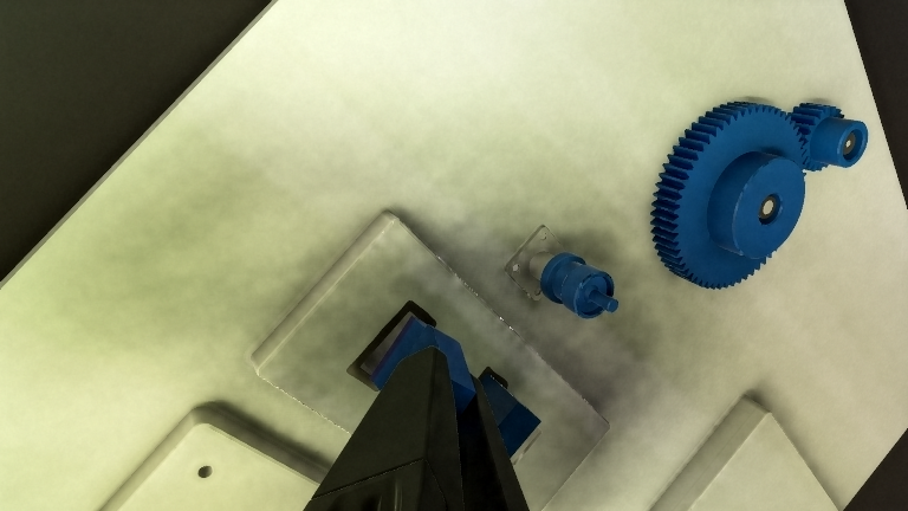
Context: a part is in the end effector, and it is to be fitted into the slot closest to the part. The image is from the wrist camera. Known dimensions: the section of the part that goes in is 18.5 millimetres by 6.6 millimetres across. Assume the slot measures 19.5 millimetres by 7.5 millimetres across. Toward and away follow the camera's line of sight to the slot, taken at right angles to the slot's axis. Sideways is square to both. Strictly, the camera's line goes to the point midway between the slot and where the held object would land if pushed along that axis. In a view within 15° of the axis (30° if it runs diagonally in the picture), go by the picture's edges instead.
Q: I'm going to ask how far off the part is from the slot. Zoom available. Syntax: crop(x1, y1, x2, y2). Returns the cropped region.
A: crop(300, 250, 450, 400)
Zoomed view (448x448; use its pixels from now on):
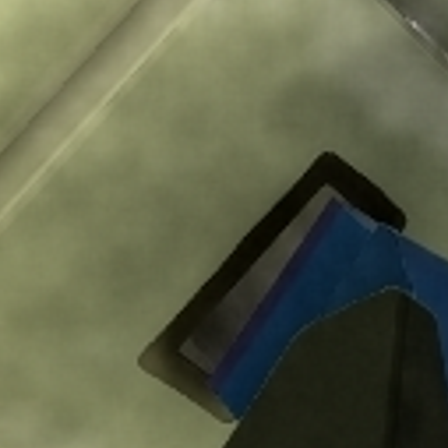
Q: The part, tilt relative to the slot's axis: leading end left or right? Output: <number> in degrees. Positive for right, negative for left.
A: -1
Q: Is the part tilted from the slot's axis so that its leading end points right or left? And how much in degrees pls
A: left, 1°
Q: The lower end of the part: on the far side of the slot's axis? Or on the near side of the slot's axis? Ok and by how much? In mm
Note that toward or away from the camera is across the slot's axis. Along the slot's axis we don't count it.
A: near side, 2.6 mm
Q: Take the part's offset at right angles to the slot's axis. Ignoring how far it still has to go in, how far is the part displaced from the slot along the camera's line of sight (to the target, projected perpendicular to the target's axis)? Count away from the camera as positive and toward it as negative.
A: -2.6 mm
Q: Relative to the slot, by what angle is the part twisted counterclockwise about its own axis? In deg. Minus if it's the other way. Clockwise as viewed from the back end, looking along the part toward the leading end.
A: 9
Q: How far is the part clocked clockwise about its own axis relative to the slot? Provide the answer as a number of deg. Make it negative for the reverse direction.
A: -9
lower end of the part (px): (298, 304)
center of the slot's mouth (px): (278, 288)
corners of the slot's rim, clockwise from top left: (325, 182), (378, 227), (231, 393), (174, 352)
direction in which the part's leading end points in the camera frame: [-0.48, -0.32, 0.82]
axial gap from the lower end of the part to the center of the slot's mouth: 7.2 mm
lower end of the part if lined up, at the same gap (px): (311, 325)
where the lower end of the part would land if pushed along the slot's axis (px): (265, 267)
